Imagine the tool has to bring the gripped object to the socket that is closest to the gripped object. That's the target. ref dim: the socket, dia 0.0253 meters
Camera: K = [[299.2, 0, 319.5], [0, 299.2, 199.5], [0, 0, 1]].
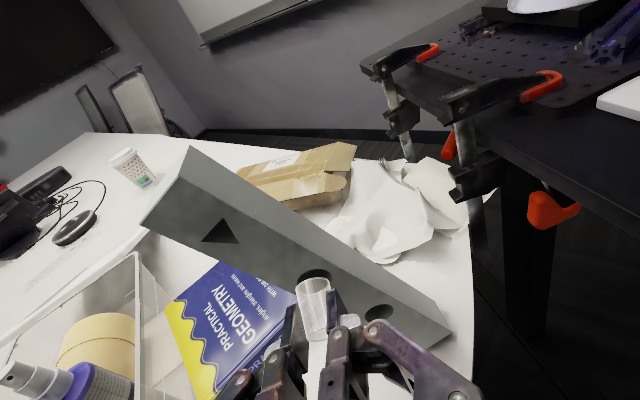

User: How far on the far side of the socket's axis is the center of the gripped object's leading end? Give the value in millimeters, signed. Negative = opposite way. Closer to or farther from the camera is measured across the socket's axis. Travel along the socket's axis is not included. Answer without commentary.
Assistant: 0

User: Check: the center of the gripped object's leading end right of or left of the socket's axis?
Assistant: Left

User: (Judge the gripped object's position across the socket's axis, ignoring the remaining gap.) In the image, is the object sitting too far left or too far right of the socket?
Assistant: Left

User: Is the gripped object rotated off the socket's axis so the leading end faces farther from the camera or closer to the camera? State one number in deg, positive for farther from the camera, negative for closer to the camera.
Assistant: -12

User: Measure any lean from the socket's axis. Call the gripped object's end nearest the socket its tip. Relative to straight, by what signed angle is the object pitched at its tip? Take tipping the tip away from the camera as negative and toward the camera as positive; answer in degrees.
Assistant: +12°
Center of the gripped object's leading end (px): (312, 286)
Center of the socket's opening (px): (314, 281)
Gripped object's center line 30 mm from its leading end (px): (322, 329)
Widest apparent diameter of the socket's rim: 36 px
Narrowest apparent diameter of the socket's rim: 23 px
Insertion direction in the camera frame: [-0.19, -0.57, 0.80]
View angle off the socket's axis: 51°
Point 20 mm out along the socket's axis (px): (319, 305)
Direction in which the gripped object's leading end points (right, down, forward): [-0.23, -0.72, 0.66]
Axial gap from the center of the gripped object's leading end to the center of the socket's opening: 3 mm
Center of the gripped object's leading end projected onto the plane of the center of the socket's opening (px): (311, 282)
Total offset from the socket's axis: 2 mm
